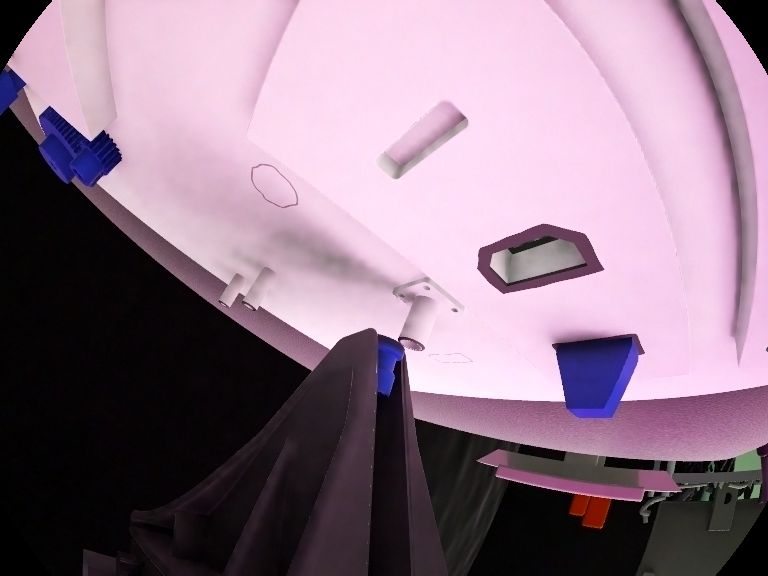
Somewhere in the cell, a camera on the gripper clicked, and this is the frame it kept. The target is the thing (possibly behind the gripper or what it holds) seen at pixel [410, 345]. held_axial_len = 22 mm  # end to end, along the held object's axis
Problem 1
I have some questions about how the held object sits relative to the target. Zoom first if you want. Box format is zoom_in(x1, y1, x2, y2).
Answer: zoom_in(330, 260, 470, 400)
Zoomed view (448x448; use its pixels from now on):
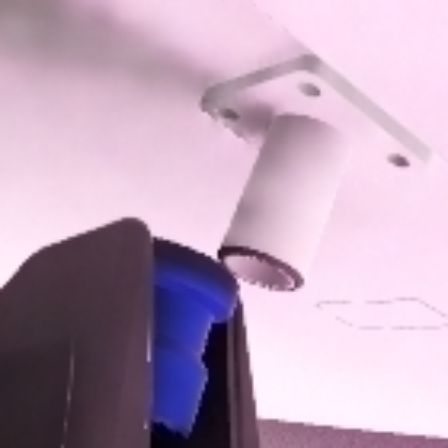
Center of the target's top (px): (258, 272)
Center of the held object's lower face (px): (168, 263)
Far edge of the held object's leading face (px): (163, 283)
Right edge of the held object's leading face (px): (241, 286)
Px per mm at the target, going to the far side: 3.4
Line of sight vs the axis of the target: 72°
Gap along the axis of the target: 2.5 mm
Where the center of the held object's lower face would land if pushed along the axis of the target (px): (178, 239)
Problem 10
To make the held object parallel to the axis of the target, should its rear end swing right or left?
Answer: Left
